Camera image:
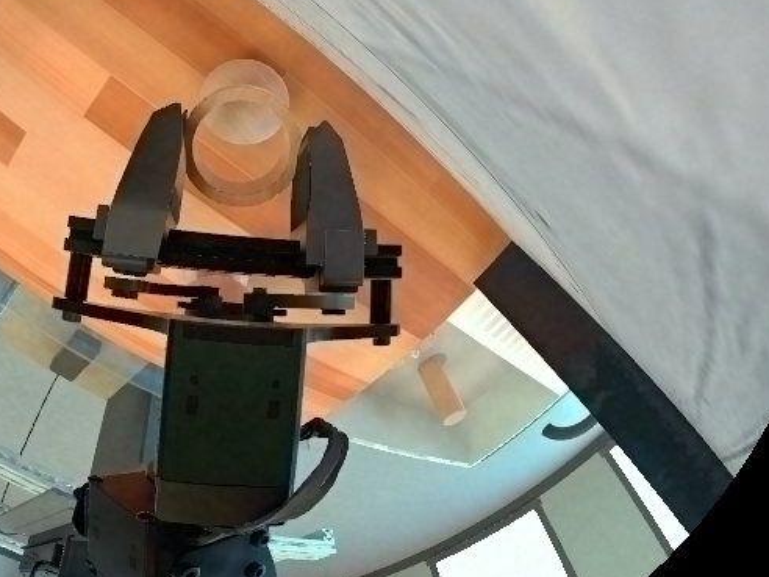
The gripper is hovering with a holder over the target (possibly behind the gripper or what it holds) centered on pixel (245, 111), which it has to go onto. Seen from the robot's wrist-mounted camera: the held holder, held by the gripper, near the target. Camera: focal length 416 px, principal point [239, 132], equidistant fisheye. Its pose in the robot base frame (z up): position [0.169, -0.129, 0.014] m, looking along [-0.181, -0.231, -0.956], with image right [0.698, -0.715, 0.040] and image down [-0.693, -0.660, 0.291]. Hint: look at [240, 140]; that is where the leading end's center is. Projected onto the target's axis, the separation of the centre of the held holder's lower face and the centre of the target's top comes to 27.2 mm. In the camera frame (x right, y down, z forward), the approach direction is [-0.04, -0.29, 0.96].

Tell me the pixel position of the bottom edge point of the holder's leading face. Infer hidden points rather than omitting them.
[240, 193]

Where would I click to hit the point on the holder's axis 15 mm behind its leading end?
[241, 148]

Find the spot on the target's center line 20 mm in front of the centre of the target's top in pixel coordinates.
[248, 124]

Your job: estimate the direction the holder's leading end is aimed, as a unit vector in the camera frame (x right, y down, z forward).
[-0.02, -0.18, 0.98]

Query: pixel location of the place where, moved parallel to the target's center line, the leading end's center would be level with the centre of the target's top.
[237, 120]

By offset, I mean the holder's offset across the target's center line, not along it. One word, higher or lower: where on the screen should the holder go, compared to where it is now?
higher

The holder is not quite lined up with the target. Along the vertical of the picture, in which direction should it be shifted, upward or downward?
Upward

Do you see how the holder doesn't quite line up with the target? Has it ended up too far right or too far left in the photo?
It's ended up too far left.

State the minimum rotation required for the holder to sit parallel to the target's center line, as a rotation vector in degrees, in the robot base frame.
[6, -4, 0]

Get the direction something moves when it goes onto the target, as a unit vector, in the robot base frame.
[0.00, 0.00, -1.00]

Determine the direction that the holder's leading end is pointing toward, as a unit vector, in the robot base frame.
[-0.07, -0.10, -0.99]
